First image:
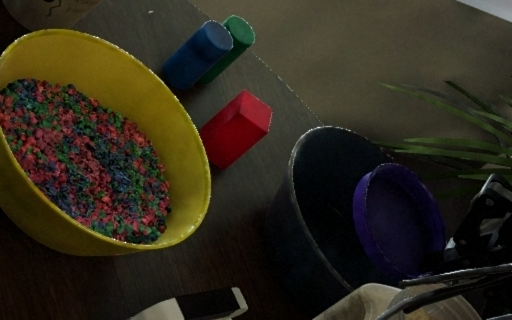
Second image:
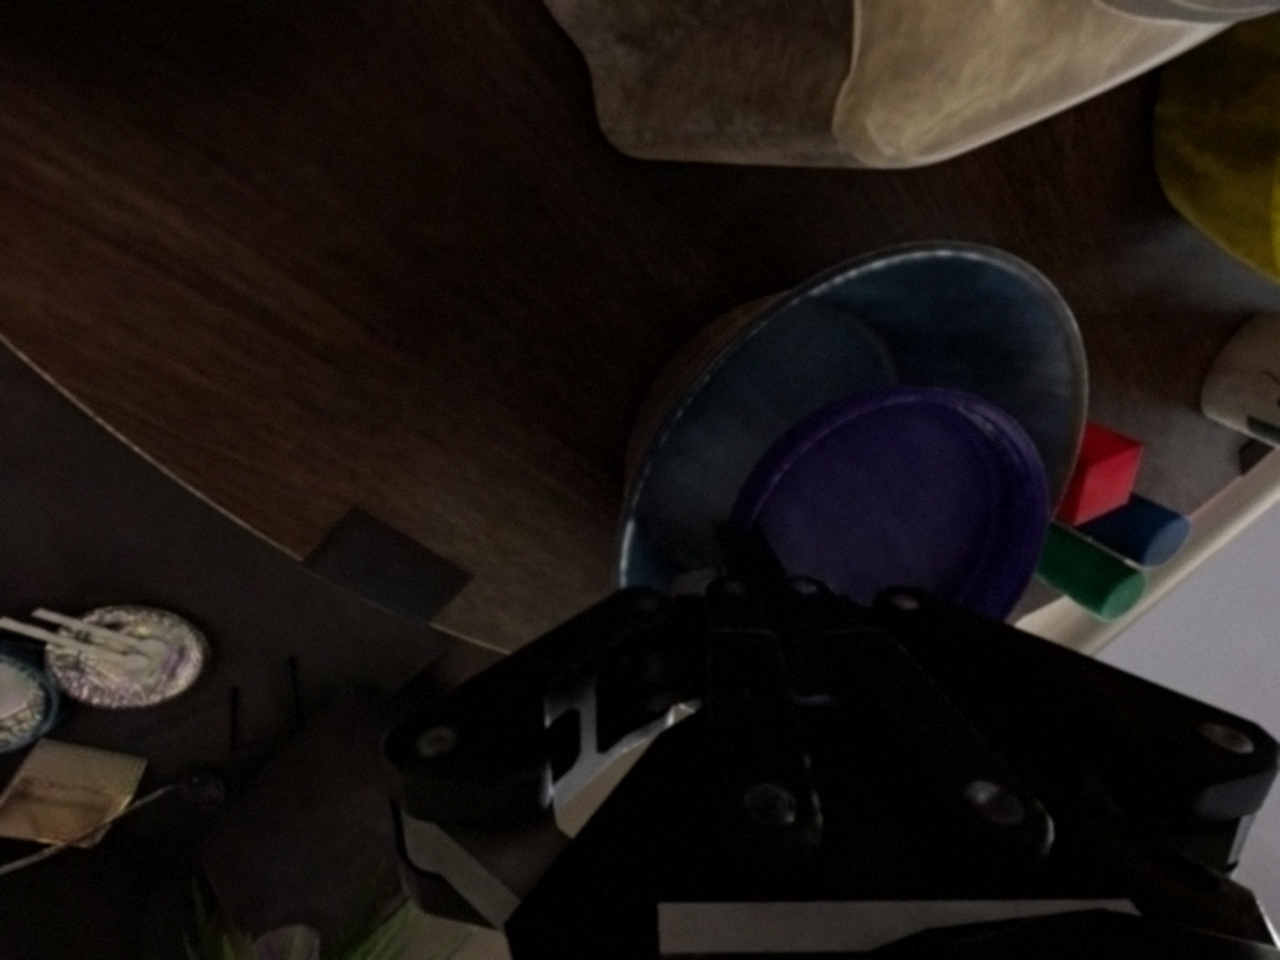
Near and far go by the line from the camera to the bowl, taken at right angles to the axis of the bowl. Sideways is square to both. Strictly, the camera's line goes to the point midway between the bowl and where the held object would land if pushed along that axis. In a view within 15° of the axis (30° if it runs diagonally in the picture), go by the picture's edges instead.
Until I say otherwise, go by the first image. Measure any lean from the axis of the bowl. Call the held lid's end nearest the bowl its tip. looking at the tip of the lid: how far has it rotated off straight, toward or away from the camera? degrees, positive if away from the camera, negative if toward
+5°
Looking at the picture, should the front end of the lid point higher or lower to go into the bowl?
lower
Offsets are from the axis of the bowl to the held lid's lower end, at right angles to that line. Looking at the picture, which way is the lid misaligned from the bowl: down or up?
Down
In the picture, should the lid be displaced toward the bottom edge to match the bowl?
No
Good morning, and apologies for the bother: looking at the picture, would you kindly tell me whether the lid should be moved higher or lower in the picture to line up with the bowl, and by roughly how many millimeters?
Higher, by 12.5 mm
